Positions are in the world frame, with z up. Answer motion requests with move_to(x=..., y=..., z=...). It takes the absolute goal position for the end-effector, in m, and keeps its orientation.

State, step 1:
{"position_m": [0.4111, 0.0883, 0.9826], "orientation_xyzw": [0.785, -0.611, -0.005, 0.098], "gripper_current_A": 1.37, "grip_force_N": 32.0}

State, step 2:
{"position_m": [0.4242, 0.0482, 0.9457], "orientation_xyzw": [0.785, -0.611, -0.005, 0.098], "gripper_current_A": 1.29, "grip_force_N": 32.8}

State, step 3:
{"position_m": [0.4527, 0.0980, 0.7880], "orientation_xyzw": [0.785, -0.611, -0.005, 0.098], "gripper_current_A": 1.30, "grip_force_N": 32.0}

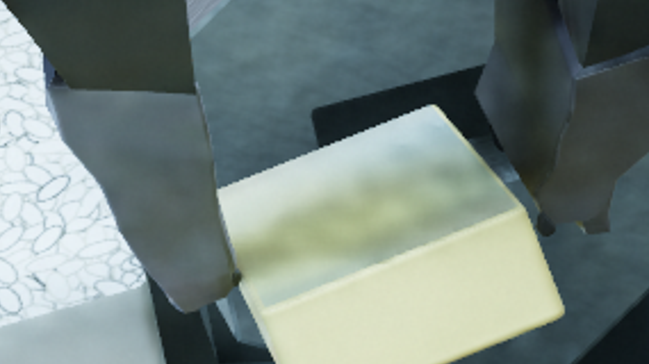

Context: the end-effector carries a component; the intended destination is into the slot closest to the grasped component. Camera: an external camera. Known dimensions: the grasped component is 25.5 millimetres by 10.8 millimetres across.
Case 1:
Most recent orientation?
[0.785, -0.611, -0.005, 0.098]
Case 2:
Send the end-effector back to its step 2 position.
move_to(x=0.4242, y=0.0482, z=0.9457)
